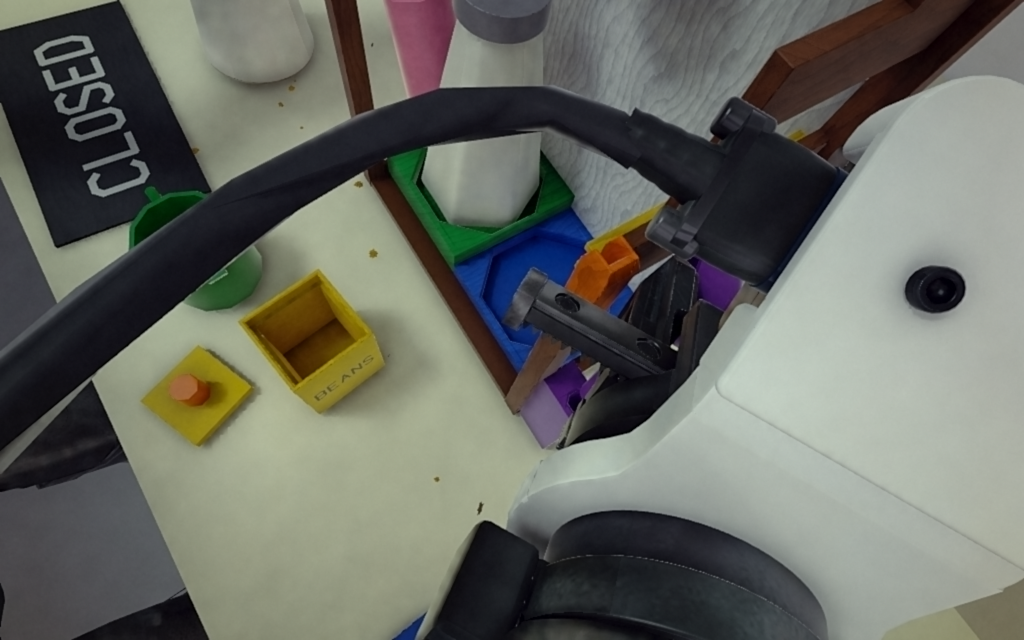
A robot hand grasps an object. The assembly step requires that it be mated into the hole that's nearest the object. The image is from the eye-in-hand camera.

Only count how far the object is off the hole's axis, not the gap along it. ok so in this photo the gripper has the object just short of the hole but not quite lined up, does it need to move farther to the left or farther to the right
farther to the left
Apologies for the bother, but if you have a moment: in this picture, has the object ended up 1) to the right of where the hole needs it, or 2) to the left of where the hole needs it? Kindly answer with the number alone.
1
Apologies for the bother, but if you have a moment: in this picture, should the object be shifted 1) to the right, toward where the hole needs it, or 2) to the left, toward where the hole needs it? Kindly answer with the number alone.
2
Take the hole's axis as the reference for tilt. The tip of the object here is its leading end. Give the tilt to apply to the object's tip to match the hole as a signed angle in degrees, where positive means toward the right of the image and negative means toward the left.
+6°
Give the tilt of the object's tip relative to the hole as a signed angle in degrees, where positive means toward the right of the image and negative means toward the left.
-6°
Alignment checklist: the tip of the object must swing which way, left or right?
right
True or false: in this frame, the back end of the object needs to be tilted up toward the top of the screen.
False
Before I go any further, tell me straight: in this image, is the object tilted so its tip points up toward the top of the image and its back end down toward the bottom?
No
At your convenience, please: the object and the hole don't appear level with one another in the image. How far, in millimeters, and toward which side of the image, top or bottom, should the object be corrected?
Toward the bottom, 2.4 mm
